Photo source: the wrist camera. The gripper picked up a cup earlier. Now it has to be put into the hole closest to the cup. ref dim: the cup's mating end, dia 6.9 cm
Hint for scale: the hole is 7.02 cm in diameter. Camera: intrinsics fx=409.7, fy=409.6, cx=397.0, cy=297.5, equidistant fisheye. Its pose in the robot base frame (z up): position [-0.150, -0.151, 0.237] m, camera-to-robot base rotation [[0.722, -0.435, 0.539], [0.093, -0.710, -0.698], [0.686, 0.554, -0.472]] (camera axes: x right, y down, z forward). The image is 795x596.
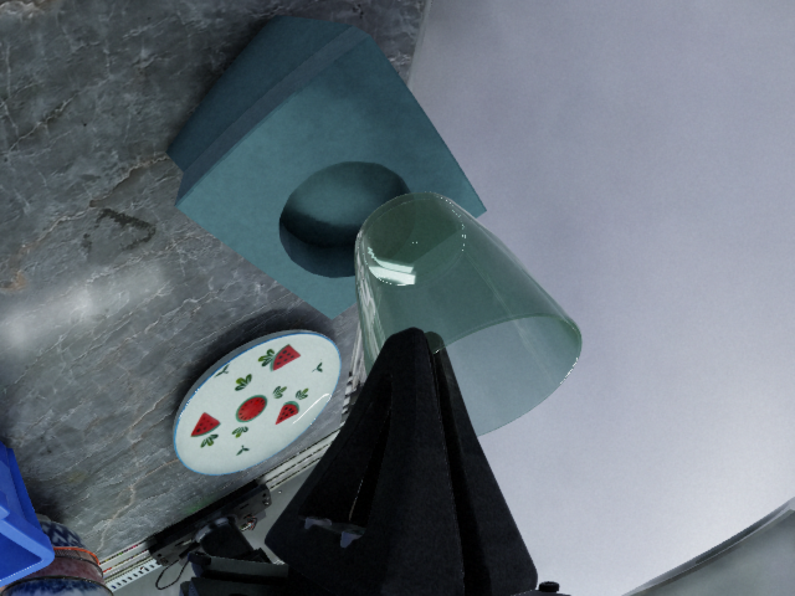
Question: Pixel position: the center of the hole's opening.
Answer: [349, 224]
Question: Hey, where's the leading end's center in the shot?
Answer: [411, 240]
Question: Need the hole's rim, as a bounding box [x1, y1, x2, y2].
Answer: [279, 161, 415, 277]
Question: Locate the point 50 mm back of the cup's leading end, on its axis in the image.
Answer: [446, 310]
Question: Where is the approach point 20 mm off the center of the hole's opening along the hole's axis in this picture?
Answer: [358, 248]
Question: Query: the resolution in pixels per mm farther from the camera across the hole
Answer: 1.6
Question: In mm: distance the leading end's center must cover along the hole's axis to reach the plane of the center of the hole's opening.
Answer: 10.8 mm
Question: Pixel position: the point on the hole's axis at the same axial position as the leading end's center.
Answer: [354, 237]
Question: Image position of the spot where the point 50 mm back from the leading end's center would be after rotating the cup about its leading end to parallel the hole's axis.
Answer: [448, 310]
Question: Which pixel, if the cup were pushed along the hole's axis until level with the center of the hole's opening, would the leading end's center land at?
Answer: [405, 228]
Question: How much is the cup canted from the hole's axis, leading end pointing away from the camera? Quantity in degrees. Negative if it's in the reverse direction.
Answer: 1
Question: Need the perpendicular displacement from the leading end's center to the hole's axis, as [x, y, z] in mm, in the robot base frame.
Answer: [-27.0, 6.2, -13.5]
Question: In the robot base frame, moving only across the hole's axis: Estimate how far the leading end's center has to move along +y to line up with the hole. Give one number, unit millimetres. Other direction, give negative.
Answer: 6.2
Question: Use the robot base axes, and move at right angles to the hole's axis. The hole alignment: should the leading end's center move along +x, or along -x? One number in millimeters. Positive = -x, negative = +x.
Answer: 27.0
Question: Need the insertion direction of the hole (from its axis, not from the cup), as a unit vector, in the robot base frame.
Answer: [0.45, 0.00, -0.89]
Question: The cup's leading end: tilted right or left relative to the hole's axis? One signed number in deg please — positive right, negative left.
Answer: 1
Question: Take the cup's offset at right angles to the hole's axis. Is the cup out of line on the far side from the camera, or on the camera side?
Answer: On the far side from the camera, 17.7 mm.
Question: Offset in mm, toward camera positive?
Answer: -17.7 mm
